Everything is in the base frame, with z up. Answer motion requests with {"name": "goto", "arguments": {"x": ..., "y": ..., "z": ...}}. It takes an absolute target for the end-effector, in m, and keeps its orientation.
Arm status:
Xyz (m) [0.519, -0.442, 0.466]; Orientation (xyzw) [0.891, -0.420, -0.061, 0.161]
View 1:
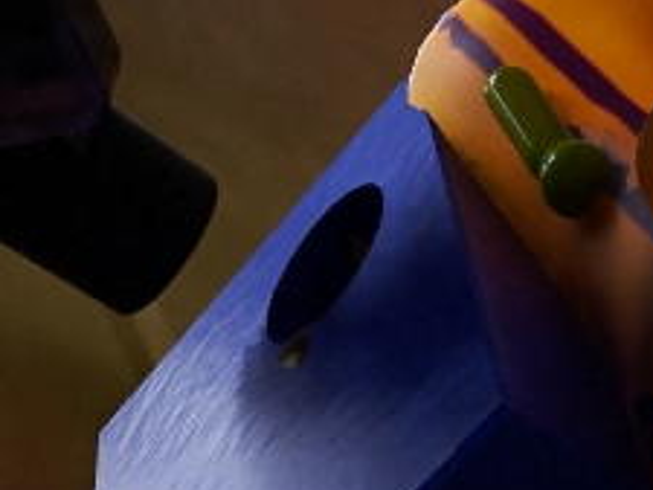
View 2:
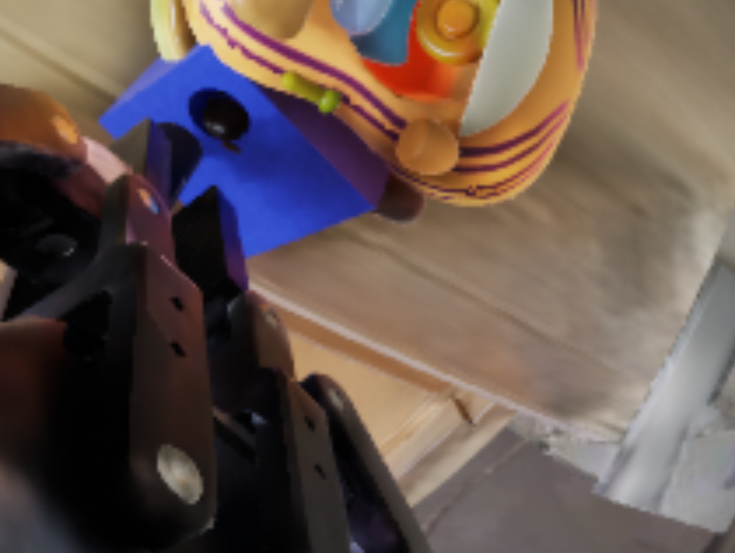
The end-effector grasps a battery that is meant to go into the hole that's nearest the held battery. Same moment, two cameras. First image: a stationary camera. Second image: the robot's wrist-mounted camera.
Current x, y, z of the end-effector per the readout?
[0.519, -0.442, 0.466]
